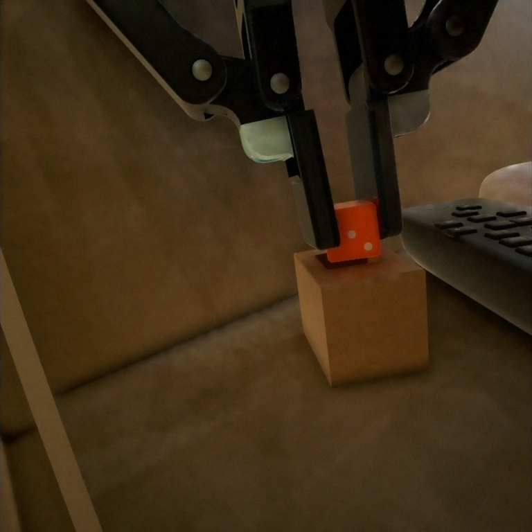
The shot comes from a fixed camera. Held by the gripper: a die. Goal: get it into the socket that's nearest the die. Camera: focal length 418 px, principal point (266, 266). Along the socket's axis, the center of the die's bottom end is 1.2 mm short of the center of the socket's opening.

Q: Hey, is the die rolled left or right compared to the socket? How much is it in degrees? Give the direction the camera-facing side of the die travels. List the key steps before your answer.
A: Across its bottom, its midline runs from (328, 257) to (378, 250)
Matched to the socket, that would run from (329, 259) to (377, 249)
So it's rolled about 14° left
Answer: left, 14 degrees
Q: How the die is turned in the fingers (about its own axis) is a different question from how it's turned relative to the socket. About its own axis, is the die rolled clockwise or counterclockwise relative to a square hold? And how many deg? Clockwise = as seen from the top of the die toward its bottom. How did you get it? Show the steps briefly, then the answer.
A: Across its bottom, its midline runs from (328, 257) to (378, 250)
Square in the fingers, that would run from (328, 259) to (377, 249)
So it's rolled about 13° clockwise
Answer: clockwise, 13 degrees
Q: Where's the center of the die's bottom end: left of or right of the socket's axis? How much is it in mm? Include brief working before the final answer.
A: Bottom at (353, 254), socket at (347, 257)
Gap along the axis ≈ 1.2 mm
Pushed straight in, it lands at (353, 257)
Its miss has a component of 5.6 px right
Scale that way ≈ 3.32 px/mm
Offset = 5.6 / 3.32 = 1.7 mm
Answer: right, 1.7 mm
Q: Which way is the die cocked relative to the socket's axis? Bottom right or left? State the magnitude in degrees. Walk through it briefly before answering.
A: Bottom at (353, 254)
10 mm back along its center line: (348, 222)
If it were straight, that would be at (350, 222)
The difference has a component of 1.6 px left
At about 3.42 px/mm, that's 1.6 / 3.42 = 0.5 mm
Its top leans asin(0.5 / 10) = 3° that way, so its bottom points right
Answer: right, 3 degrees
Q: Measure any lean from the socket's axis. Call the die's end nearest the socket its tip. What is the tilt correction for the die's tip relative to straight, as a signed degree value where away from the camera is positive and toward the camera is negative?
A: +2°
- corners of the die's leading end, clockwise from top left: (327, 252), (375, 245), (382, 256), (328, 264)
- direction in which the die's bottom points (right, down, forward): [0.18, 0.96, 0.23]
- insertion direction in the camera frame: [0.14, 0.95, 0.28]
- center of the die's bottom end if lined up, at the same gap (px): (347, 253)
